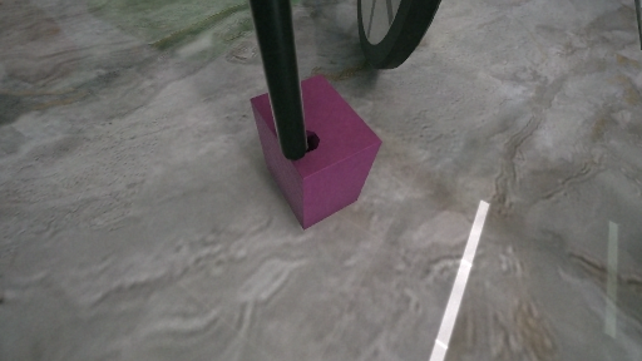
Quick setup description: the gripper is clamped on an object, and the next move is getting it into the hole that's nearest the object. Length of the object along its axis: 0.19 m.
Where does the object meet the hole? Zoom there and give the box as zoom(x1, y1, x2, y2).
zoom(200, 50, 370, 220)
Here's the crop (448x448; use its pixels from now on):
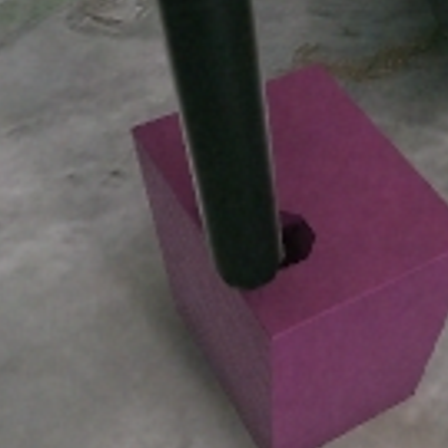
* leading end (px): x=250, y=273
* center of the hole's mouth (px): x=277, y=238
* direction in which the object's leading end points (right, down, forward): [0.05, 0.68, 0.73]
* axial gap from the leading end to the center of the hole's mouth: 1.0 mm
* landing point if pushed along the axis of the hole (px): x=250, y=278
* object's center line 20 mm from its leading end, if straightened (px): x=242, y=148
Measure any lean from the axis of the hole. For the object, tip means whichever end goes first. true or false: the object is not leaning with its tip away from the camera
true
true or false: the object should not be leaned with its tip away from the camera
false
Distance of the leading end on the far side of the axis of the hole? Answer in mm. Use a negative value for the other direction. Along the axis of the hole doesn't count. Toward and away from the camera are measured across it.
-6.3
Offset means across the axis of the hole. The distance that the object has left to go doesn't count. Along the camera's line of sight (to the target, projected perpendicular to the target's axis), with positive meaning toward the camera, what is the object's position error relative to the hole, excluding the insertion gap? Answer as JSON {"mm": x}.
{"mm": 6.3}
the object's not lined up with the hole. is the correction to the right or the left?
to the right
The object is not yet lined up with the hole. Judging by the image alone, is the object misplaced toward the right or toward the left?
Toward the left
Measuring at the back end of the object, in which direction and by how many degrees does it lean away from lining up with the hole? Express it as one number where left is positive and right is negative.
+5.1°
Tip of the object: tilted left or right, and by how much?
Right by 5.1°
